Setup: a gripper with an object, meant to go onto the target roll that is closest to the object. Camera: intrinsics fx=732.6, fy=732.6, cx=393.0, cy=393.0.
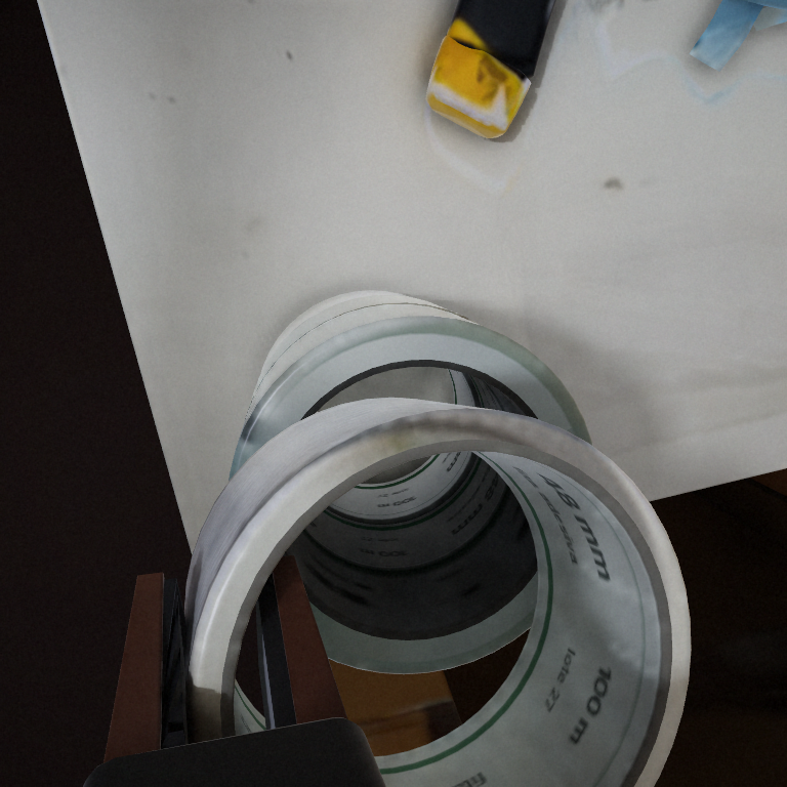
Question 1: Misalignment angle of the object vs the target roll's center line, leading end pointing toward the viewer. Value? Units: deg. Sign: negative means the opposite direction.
-5
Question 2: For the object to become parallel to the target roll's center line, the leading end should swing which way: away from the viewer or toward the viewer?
toward
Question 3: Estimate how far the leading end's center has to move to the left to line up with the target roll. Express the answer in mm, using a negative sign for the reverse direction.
-15
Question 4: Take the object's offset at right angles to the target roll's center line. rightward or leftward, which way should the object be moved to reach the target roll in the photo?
rightward
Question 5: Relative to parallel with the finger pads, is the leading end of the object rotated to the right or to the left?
left
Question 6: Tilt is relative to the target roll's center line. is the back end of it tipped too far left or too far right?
right
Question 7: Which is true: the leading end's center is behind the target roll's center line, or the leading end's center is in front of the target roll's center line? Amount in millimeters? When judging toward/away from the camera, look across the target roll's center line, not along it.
3 mm behind
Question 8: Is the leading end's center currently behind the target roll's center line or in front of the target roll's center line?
behind
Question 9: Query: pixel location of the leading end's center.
x=388, y=592
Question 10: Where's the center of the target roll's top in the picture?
x=418, y=505
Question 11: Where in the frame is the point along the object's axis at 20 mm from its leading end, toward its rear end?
x=414, y=622
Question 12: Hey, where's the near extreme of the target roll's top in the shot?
x=357, y=327
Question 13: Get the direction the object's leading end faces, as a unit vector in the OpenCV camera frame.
[-0.28, -0.04, 0.96]
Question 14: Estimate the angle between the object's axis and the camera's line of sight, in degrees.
23
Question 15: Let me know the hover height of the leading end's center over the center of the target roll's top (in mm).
36
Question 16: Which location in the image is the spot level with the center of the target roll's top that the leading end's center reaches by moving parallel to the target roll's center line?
x=372, y=533
